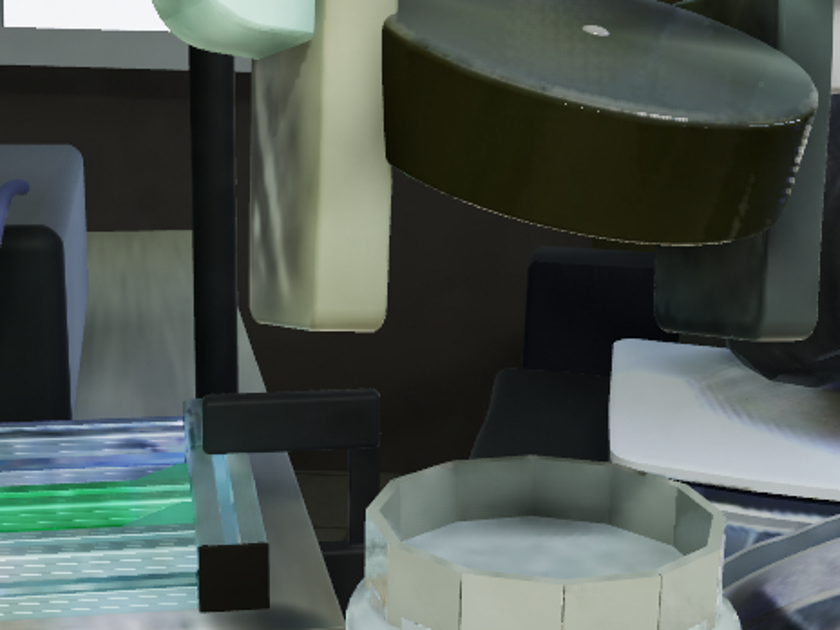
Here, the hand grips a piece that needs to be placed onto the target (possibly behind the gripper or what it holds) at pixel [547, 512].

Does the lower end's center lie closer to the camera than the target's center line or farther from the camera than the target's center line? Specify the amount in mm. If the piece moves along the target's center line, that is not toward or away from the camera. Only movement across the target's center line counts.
closer, 0.7 mm
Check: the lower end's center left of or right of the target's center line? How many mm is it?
right, 0.3 mm
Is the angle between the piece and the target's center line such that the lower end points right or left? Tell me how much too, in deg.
left, 11°
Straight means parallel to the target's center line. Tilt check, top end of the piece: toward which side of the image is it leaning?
Right
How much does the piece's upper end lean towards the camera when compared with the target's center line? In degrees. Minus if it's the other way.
11
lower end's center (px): (566, 152)
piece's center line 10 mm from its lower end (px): (589, 55)
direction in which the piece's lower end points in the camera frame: [-0.19, 0.87, 0.45]
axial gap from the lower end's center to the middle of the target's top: 38.5 mm
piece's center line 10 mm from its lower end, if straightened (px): (570, 49)
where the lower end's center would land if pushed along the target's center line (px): (550, 515)
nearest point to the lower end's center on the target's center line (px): (562, 151)
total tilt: 16°
